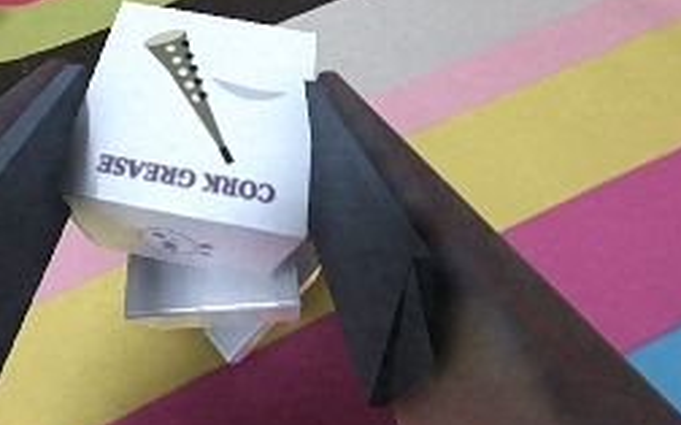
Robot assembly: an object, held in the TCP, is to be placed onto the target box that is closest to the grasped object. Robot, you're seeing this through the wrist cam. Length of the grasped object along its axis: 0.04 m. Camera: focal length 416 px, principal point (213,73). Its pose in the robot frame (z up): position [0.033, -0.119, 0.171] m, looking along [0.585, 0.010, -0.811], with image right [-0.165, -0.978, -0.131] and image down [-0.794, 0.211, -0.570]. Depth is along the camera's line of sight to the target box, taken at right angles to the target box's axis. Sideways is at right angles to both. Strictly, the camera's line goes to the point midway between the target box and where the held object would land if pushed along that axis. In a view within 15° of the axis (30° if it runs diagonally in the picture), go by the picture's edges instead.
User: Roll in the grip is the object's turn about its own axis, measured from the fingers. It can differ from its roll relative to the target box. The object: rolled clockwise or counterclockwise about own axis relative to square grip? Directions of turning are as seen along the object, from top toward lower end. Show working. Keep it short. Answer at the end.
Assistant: Across its lower end, its midline runs from (118,165) to (272,194)
Square in the fingers, that would run from (115,177) to (272,182)
So it's rolled about 9° clockwise
So: clockwise
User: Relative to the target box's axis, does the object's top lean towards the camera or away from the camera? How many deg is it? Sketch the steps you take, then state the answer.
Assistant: Lower end at (194,180)
30 mm back along its center line: (198,123)
If it were straight, that would be at (168,123)
The difference has a component of 11.7 px towards the camera
At about 4.52 px/mm, that's 11.7 / 4.52 = 2.6 mm
Its top leans asin(2.6 / 30) = 5° that way, so its lower end points away from the camera
So: towards, 5 degrees
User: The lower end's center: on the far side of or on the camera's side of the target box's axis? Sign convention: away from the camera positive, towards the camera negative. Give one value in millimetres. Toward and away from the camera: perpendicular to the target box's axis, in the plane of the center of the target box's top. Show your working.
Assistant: Lower end at (194,180), target box at (206,210)
Gap along the axis ≈ 4.3 mm
Pushed straight on, it lands at (197,186)
Its miss has a component of 25.5 px away from the camera
Scale that way ≈ 3.81 px/mm
Offset = 25.5 / 3.81 = 6.7 mm
So: +6.7
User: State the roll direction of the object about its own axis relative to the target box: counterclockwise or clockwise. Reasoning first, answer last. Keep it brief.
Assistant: Across its lower end, its midline runs from (118,165) to (272,194)
Matched to the target box, that would run from (115,181) to (272,178)
So it's rolled about 13° clockwise
So: clockwise
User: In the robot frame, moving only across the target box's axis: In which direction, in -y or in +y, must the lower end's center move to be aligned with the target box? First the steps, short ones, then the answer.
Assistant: Move right ≈ -0.5 mm, along [0.27, -0.96, 0.00]
Move away from the camera ≈ -6.7 mm, along [0.96, 0.27, 0.00]
y: -0.5 × -0.96 + -6.7 × 0.27 = -1.3 mm
So: -y
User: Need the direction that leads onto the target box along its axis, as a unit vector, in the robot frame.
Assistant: [0.00, 0.00, -1.00]
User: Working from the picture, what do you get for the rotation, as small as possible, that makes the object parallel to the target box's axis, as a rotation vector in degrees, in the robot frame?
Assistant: [-11, 2, 0]
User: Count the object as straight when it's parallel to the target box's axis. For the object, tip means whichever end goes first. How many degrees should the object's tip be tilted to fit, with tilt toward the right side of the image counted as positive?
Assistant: 10°
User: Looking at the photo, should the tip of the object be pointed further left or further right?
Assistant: It should be pointed further right.
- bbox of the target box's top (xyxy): [121, 122, 303, 320]
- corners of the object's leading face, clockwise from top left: (139,99), (279,125), (264,281), (92,246)
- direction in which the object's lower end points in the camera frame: [-0.06, 0.57, 0.82]
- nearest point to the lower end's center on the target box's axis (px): (204,204)
